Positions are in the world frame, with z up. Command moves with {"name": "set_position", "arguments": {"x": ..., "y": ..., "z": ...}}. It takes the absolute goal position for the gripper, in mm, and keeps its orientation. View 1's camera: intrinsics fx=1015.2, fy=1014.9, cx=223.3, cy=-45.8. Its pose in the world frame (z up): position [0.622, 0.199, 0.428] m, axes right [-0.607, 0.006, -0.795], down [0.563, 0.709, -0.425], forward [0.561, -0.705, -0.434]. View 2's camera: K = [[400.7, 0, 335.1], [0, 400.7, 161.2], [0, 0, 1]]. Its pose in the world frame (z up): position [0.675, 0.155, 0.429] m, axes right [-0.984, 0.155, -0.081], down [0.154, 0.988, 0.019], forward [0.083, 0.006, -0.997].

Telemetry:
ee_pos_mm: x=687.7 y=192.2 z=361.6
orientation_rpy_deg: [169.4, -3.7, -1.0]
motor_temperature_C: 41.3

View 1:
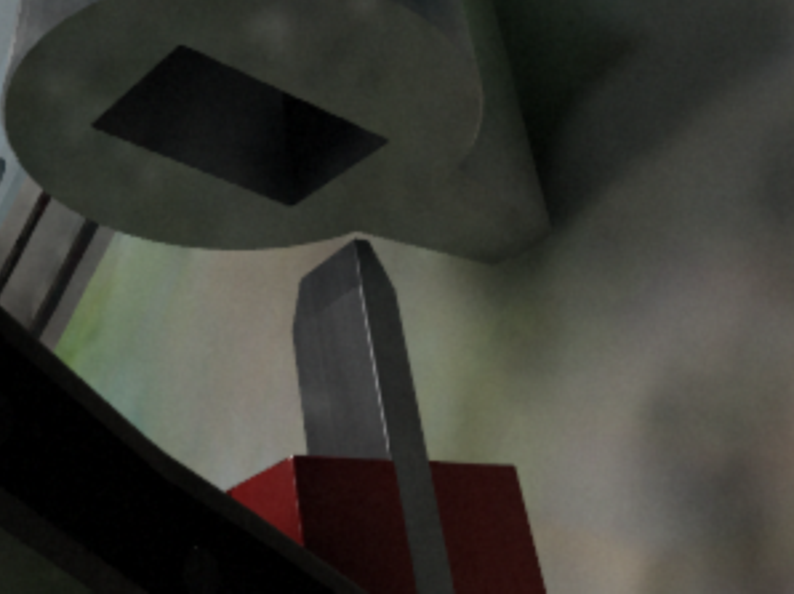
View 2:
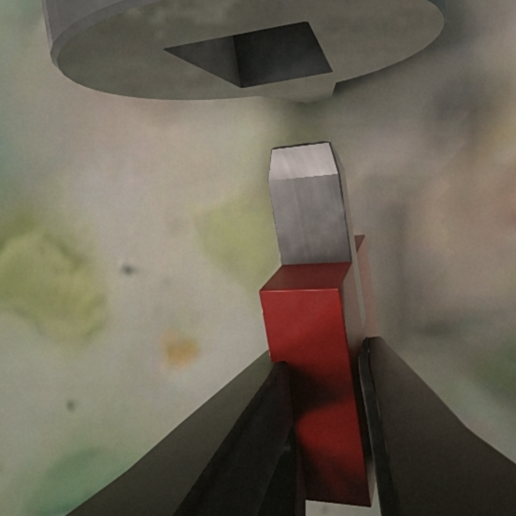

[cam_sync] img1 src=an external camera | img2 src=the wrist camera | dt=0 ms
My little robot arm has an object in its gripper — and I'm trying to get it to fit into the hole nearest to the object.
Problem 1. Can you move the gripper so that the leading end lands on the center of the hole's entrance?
{"name": "set_position", "arguments": {"x": 689.1, "y": 181.2, "z": 371.4}}
